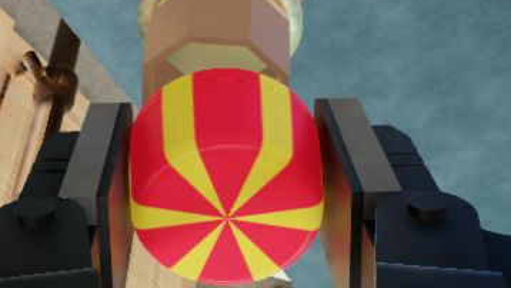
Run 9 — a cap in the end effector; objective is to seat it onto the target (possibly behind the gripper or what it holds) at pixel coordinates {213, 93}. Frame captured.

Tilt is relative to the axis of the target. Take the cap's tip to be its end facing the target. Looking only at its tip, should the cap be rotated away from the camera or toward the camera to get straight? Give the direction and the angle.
Toward the camera, 10°

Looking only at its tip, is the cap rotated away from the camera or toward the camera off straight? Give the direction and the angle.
Away from the camera, 10°

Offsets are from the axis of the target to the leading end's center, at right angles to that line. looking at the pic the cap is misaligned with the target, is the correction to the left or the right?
to the left

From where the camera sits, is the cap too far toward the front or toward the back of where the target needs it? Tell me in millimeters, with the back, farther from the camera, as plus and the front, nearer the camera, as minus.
+7 mm

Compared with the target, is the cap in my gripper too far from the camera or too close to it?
It's too far from the camera.

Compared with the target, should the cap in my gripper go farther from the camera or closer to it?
It should go closer to the camera.

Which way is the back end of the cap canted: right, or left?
It's canted right.

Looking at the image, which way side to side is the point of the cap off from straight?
Left

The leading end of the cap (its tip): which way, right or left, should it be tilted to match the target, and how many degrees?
Right, 4°
